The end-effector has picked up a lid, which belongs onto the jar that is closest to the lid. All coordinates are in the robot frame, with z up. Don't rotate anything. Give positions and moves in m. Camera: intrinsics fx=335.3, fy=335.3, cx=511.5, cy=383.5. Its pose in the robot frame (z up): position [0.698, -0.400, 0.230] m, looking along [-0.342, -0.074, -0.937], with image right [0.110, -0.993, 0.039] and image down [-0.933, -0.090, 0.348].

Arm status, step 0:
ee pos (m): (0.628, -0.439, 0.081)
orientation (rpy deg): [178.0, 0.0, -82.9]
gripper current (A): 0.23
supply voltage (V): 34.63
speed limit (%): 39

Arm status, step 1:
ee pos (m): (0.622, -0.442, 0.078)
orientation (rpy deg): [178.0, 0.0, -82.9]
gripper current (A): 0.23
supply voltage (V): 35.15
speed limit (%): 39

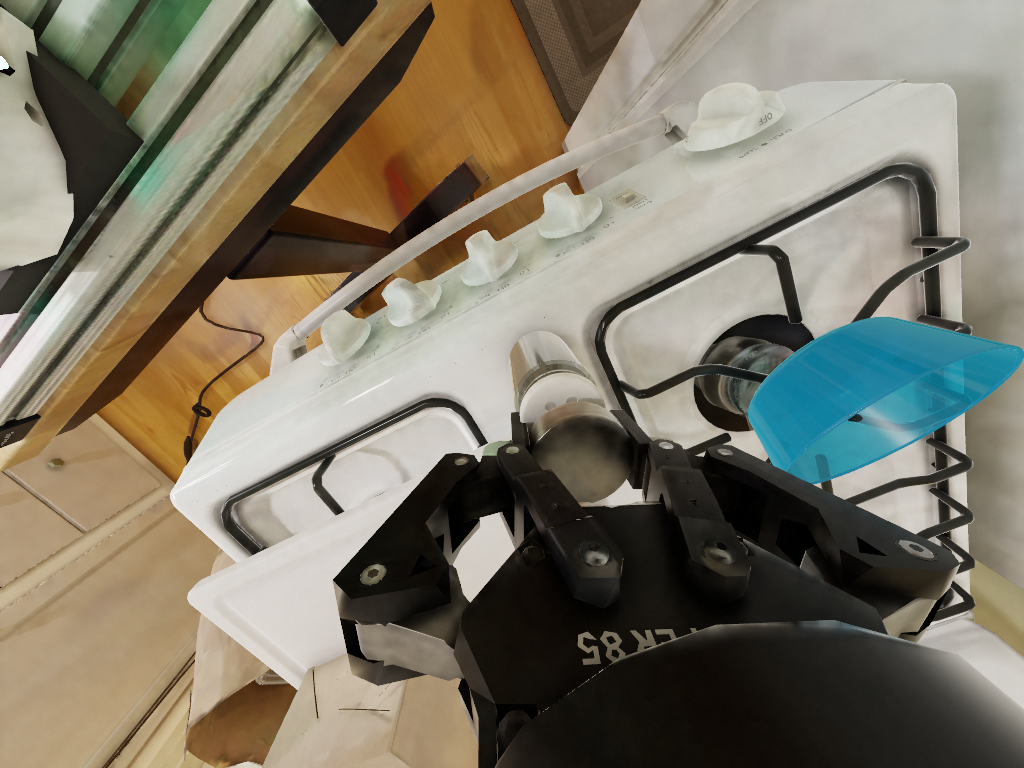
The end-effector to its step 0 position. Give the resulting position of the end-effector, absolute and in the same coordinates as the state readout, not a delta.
(0.628, -0.439, 0.081)

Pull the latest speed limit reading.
39%

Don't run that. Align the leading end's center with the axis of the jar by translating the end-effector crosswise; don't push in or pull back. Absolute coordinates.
(0.633, -0.436, 0.078)

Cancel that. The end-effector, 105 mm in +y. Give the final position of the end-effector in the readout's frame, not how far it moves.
(0.622, -0.337, 0.078)
